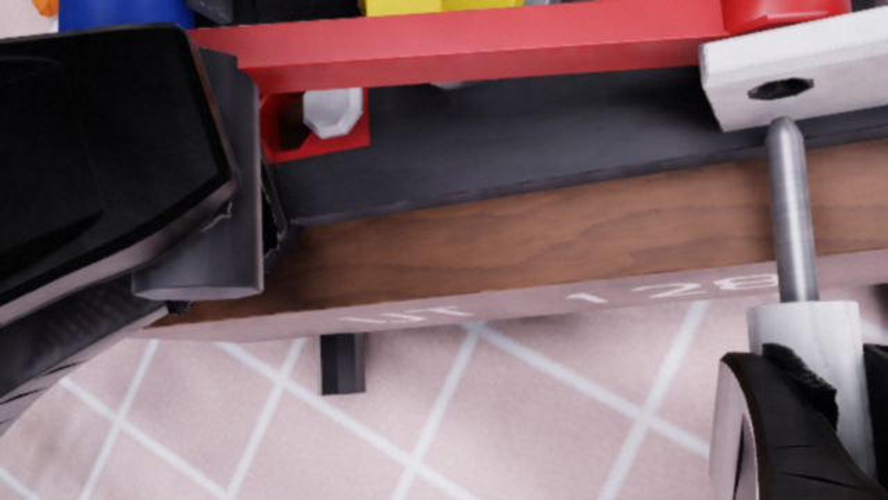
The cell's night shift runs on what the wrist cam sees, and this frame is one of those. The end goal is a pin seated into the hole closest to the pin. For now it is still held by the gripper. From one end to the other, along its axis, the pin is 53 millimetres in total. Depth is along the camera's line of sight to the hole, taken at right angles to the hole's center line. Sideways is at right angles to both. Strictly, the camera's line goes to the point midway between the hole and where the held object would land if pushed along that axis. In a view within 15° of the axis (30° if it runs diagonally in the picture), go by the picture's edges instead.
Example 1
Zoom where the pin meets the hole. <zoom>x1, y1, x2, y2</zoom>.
<zoom>578, 20, 888, 330</zoom>
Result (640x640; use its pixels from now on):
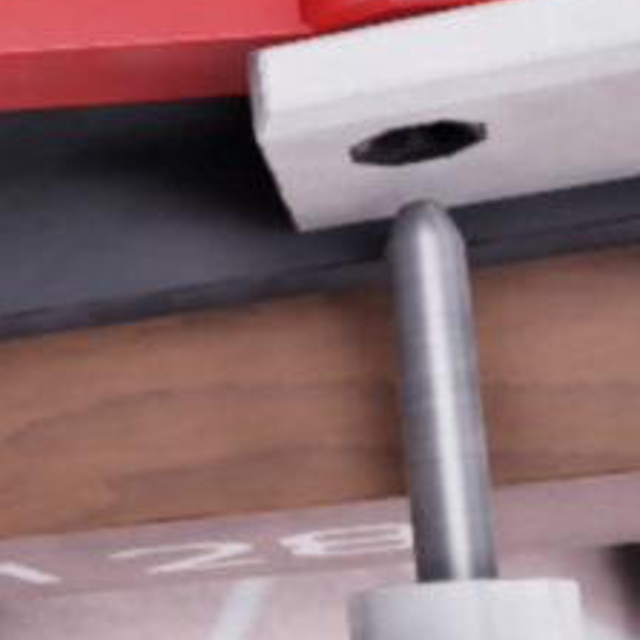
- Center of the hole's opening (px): (416, 143)
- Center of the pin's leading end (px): (419, 204)
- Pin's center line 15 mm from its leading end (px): (441, 420)
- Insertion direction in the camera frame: [-0.06, -0.99, 0.16]
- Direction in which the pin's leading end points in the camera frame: [-0.04, -0.99, 0.15]
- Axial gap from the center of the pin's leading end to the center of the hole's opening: 1 mm
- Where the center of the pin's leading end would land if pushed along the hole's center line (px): (417, 187)
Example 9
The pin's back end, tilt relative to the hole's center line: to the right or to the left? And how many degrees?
1° left
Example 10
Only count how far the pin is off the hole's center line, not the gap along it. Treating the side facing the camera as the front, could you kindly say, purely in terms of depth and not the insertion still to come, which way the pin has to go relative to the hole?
Toward the front
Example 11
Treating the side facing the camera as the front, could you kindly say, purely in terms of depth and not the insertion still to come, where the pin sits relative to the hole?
Behind it
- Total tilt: 1°
